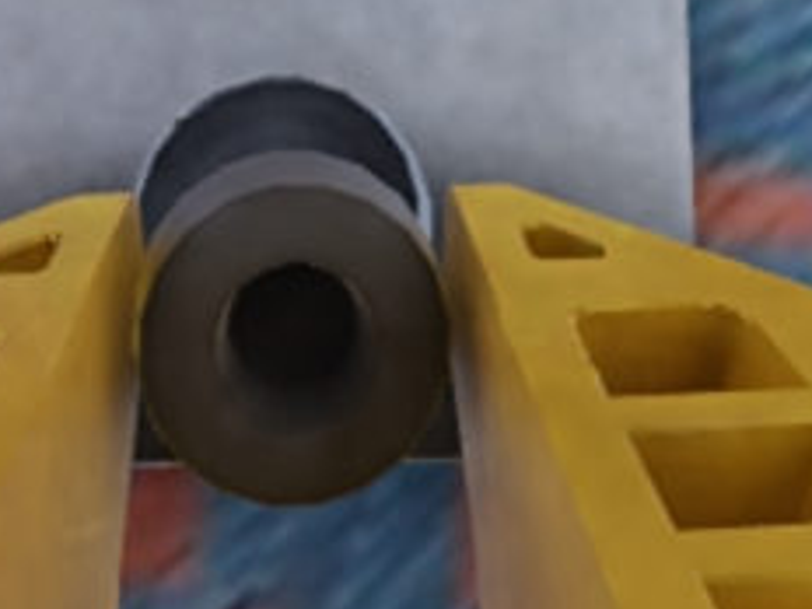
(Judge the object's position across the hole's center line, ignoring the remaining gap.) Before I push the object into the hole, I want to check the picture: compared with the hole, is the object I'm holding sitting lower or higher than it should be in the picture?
lower
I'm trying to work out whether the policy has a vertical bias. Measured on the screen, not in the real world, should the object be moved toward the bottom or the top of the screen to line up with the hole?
Top
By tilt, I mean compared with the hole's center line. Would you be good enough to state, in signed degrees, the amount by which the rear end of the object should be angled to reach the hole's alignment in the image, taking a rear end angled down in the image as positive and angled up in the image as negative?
-4.2°
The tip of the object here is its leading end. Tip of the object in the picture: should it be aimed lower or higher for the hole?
lower
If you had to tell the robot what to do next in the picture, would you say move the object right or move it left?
I'd say move it left.
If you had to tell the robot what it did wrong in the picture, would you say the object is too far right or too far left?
I'd say it's too far right.
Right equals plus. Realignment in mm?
-1 mm
